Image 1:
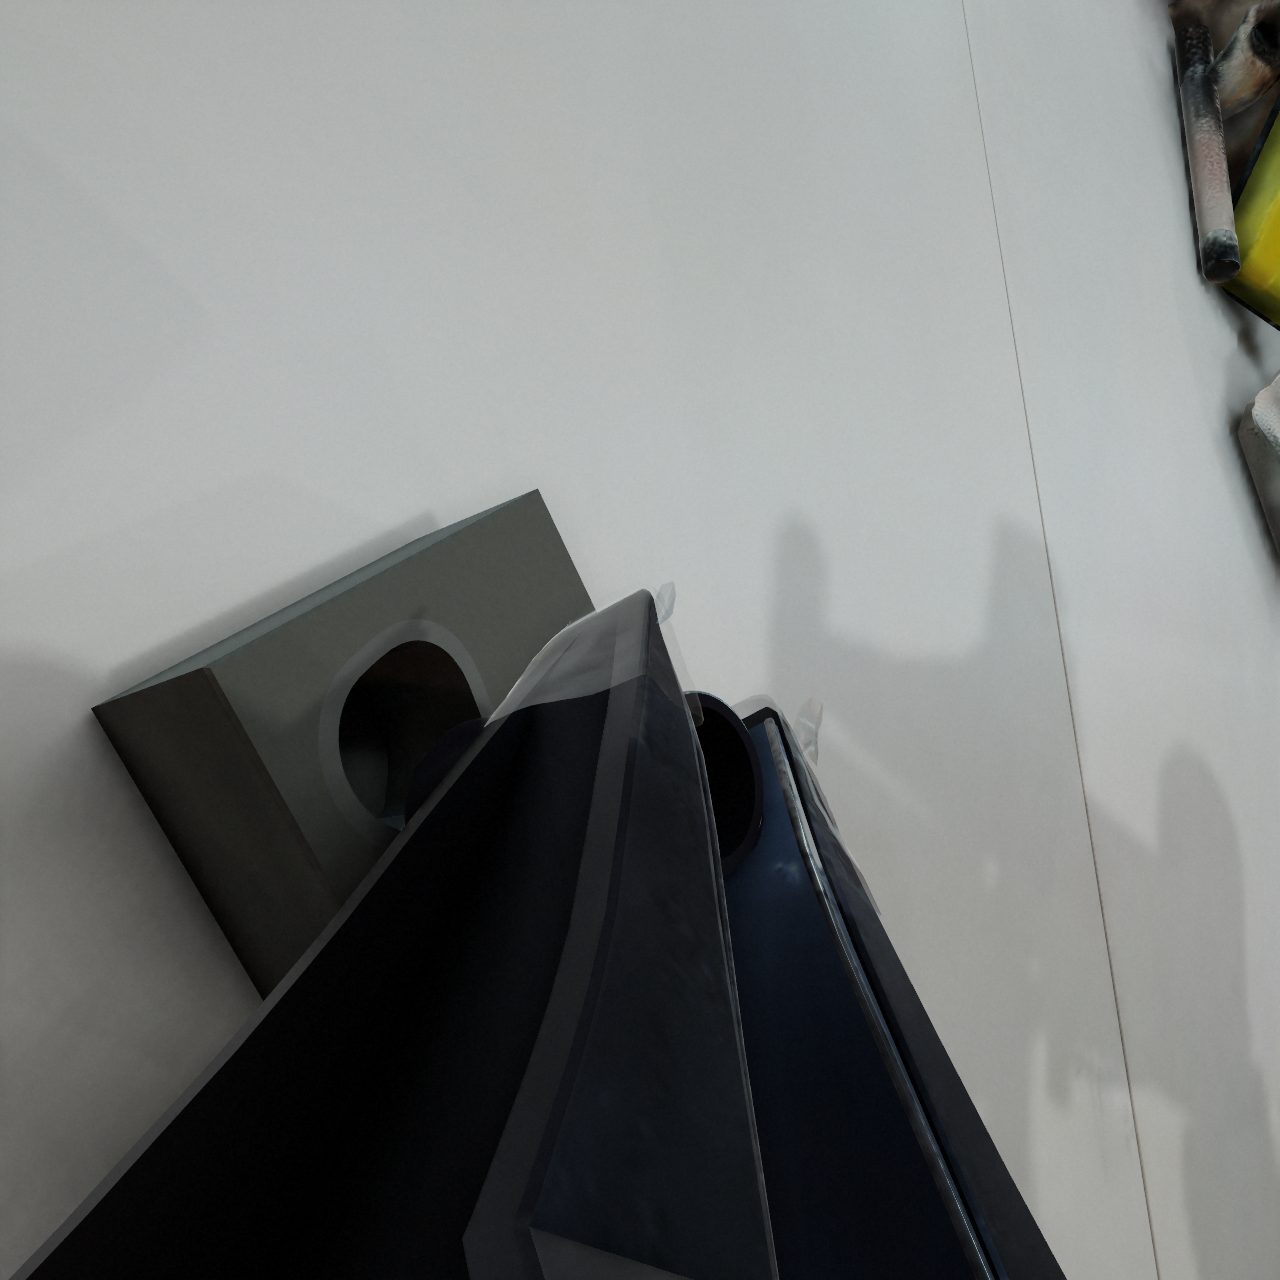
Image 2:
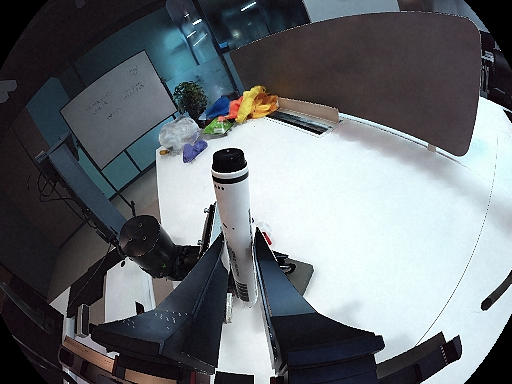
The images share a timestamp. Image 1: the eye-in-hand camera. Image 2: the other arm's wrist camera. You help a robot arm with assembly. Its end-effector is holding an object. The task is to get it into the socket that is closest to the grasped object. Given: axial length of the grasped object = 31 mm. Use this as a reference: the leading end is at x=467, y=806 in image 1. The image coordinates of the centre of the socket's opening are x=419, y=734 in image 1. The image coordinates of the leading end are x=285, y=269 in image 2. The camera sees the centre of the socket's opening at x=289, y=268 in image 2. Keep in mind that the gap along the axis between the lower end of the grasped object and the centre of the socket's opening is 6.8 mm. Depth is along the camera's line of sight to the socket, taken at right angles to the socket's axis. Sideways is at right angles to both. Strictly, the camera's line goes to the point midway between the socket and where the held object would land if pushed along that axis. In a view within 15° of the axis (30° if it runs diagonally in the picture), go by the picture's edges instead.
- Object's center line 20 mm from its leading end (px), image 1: x=613, y=786
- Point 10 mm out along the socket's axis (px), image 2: x=288, y=265
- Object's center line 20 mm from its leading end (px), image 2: x=281, y=264
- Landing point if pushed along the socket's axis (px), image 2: x=286, y=271
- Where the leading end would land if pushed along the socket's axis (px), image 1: x=425, y=812

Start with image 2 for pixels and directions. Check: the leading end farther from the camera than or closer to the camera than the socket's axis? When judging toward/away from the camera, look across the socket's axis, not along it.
Closer

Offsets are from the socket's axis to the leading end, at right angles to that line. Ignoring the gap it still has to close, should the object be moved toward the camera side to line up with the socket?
No
